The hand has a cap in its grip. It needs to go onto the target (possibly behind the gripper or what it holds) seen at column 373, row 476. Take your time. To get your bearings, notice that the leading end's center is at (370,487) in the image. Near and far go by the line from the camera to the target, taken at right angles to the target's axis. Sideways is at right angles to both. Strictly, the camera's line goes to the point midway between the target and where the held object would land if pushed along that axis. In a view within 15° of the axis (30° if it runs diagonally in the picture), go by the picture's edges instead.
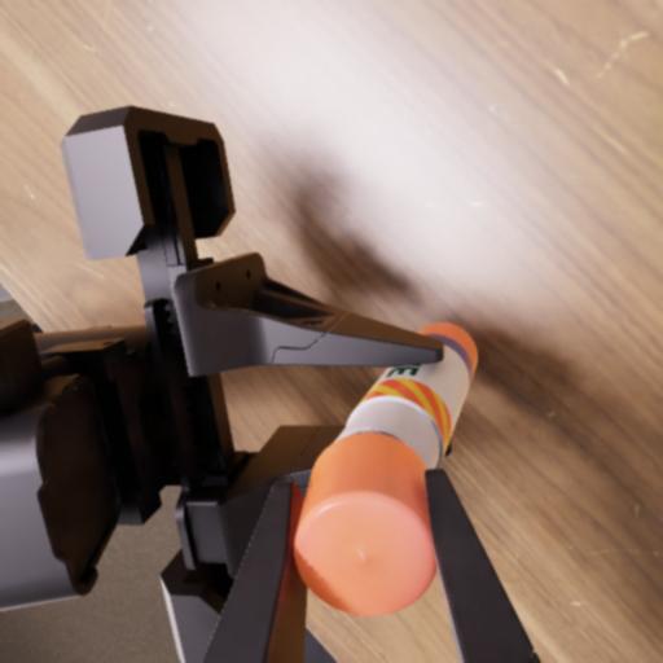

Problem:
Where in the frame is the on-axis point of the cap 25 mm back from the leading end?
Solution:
(364,559)

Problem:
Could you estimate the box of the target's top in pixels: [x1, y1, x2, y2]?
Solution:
[325, 428, 425, 523]

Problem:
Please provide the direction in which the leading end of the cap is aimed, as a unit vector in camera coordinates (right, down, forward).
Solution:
[0.10, -0.26, 0.96]

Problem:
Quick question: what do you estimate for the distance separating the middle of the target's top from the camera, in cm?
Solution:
13.7 cm

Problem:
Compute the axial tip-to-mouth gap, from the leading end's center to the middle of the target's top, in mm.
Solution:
5 mm

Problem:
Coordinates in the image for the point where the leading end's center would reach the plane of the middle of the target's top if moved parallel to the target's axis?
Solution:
(375,477)

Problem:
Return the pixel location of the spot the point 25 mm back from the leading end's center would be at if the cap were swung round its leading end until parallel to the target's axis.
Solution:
(332,556)

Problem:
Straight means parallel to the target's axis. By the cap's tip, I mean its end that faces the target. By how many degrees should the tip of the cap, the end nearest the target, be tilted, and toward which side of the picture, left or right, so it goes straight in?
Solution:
13° to the right

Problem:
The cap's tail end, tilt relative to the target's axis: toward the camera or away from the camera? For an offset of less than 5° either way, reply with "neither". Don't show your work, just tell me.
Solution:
toward

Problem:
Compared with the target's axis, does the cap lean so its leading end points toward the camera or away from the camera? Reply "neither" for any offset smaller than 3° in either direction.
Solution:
away
